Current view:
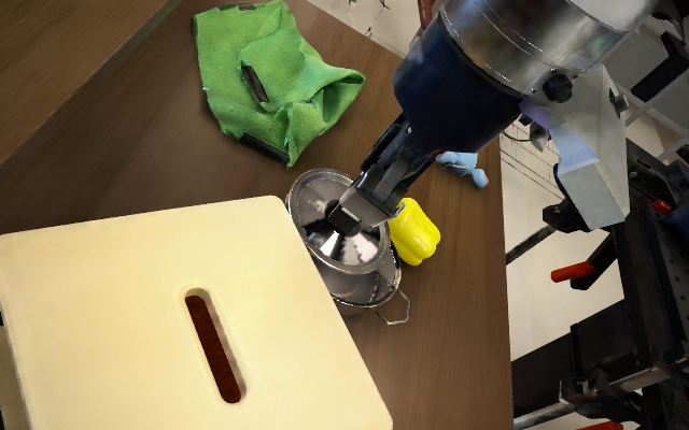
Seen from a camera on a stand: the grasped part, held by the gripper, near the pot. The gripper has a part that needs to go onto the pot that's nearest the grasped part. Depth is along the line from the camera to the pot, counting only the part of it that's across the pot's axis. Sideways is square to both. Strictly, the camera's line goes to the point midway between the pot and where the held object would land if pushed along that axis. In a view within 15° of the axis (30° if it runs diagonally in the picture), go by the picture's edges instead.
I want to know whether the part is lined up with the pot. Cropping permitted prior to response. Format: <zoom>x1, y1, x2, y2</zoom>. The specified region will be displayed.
<zoom>210, 150, 440, 380</zoom>
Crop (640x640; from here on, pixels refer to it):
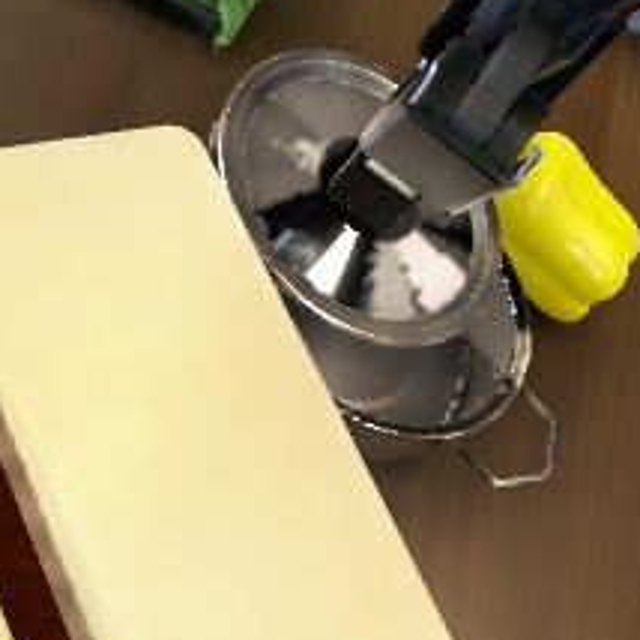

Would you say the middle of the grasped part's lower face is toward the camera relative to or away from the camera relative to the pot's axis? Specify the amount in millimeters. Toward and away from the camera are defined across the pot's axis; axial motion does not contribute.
5 mm away

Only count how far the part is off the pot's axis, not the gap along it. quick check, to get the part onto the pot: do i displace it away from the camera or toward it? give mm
toward the camera, 5 mm

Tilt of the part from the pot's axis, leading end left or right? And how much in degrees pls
6 degrees left

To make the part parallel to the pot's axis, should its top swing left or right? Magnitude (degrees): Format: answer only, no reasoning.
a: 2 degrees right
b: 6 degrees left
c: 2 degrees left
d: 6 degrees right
b
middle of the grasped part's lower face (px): [362, 195]
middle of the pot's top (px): [390, 284]
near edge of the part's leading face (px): [288, 275]
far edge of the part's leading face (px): [426, 127]
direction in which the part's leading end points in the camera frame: [-0.54, 0.48, 0.69]
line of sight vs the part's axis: 46 degrees
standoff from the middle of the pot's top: 15 mm
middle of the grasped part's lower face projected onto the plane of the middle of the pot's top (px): [339, 222]
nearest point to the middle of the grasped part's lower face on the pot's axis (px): [414, 258]
